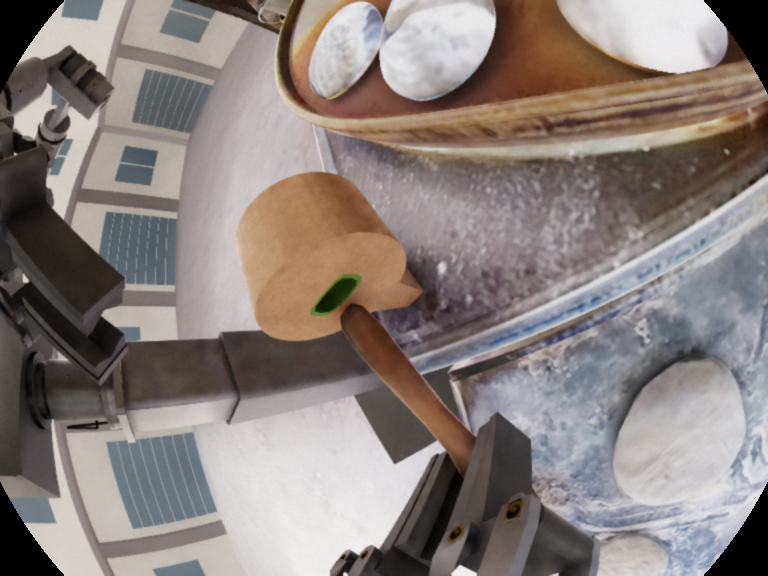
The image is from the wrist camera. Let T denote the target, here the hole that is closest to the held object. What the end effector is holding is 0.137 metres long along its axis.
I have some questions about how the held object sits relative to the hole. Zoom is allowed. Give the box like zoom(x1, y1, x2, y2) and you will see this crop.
zoom(260, 240, 480, 460)
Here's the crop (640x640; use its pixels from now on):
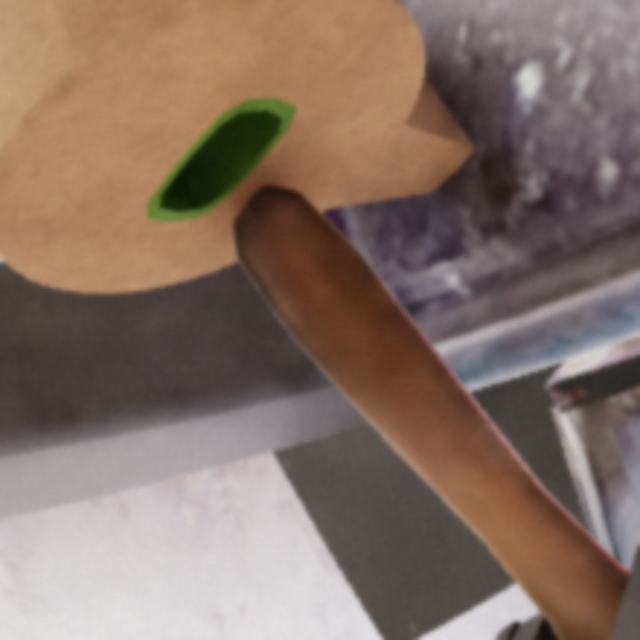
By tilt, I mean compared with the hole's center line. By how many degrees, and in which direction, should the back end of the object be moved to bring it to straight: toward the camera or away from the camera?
3°, toward the camera
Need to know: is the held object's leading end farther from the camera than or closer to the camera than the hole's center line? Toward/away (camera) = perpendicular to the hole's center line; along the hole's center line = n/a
Farther
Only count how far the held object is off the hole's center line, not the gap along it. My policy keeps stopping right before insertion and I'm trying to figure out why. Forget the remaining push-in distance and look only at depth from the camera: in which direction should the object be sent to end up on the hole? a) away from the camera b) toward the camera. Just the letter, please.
b
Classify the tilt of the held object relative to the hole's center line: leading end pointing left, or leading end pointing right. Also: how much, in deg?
Left, 10°
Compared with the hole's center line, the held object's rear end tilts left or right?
Right
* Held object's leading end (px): [249, 202]
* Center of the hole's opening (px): [219, 163]
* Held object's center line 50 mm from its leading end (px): [433, 422]
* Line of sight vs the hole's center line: 60°
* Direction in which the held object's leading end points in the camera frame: [-0.63, -0.68, 0.38]
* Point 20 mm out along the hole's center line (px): [272, 264]
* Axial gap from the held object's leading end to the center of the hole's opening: 1.1 mm
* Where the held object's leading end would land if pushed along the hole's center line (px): [246, 197]
